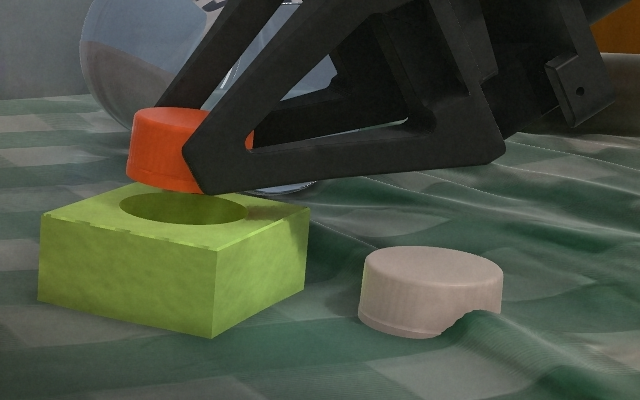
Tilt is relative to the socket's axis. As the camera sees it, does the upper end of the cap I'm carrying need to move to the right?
No
